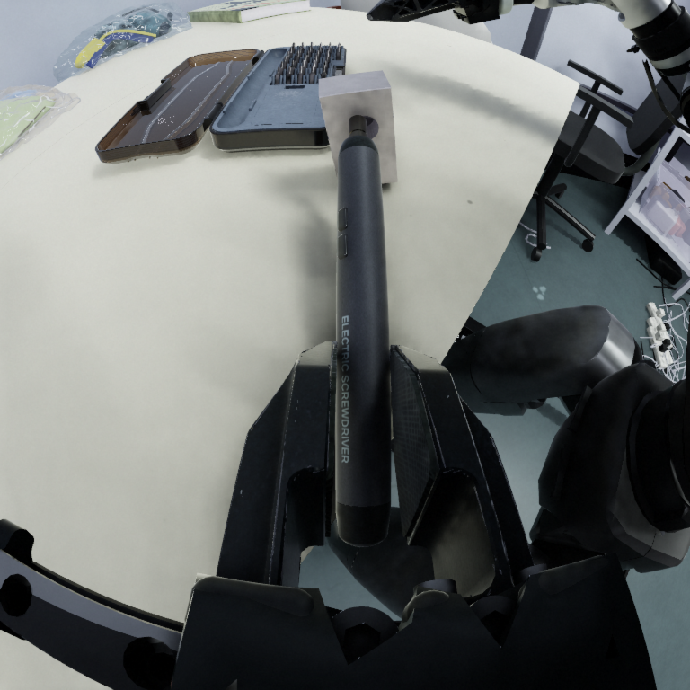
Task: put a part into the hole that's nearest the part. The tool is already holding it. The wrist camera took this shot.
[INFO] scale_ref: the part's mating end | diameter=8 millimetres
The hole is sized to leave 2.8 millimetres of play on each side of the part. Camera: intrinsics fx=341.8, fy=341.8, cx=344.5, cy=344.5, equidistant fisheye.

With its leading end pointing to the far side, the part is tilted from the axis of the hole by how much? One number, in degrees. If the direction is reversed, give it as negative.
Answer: -13

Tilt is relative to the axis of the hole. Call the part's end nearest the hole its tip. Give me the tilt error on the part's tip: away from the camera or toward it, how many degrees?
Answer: Toward the camera, 13°

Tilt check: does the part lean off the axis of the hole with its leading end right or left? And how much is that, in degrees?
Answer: Right, 6 degrees

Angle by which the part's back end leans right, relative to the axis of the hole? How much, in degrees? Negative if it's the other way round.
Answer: -6

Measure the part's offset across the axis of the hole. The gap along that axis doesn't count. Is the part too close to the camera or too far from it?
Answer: Too close

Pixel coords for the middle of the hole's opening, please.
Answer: (363, 128)

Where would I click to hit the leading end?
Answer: (357, 120)

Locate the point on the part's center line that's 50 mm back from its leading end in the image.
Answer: (360, 211)

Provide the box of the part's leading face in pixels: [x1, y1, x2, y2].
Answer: [348, 114, 366, 127]

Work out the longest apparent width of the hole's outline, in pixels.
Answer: 30 px

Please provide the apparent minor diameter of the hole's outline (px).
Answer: 25 px

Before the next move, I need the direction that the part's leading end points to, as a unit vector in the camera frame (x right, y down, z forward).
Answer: [0.00, -0.98, 0.21]

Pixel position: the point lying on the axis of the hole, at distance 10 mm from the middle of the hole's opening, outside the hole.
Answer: (366, 139)

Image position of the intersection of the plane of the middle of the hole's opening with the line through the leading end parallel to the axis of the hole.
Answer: (357, 119)

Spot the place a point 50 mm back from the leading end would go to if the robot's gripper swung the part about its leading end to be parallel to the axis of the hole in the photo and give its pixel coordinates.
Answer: (370, 187)
